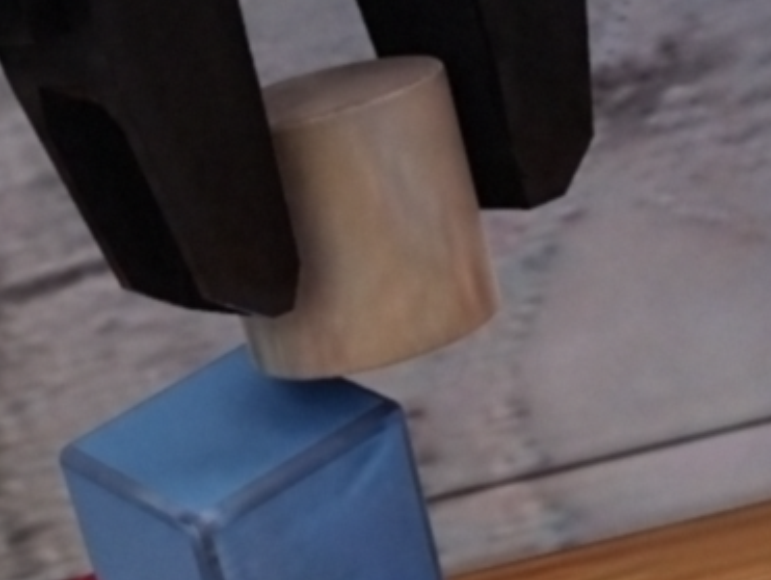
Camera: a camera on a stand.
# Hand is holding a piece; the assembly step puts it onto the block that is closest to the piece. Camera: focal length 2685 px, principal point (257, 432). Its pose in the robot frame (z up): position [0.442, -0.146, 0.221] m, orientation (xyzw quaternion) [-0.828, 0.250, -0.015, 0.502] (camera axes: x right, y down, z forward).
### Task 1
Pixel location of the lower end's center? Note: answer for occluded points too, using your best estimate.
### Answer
(377, 334)
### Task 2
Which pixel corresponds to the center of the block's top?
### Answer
(225, 423)
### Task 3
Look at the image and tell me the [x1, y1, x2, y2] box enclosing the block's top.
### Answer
[50, 330, 406, 527]
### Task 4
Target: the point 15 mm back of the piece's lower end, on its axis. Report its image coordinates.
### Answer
(344, 210)
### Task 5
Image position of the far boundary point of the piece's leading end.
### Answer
(365, 304)
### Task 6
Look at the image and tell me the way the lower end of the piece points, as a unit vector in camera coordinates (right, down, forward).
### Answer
[0.25, 0.92, 0.28]
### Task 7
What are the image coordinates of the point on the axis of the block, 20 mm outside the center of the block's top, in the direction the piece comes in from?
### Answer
(183, 270)
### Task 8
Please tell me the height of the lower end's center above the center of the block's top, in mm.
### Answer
4
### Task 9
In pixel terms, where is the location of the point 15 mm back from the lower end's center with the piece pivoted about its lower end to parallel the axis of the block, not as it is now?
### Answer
(349, 219)
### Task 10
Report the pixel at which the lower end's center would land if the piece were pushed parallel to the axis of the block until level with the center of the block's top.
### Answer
(384, 364)
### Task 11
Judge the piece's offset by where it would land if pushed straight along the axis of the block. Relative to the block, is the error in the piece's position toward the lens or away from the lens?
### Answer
Away from the lens
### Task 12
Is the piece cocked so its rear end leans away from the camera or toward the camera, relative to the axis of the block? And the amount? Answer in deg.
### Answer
13 degrees away
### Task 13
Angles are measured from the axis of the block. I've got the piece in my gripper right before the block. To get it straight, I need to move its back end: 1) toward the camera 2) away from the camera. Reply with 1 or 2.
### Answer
1
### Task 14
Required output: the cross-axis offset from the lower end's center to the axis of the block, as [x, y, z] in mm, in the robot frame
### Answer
[-19.4, 2.7, 0.0]
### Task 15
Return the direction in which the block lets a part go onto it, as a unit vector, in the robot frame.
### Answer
[0.00, 0.00, -1.00]
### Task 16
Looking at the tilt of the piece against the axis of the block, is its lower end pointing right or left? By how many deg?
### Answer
1 degree right
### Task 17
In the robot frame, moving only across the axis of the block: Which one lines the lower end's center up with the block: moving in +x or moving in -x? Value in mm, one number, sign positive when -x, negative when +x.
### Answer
19
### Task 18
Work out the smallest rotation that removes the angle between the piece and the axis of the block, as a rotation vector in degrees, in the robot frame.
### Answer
[13, -4, 0]
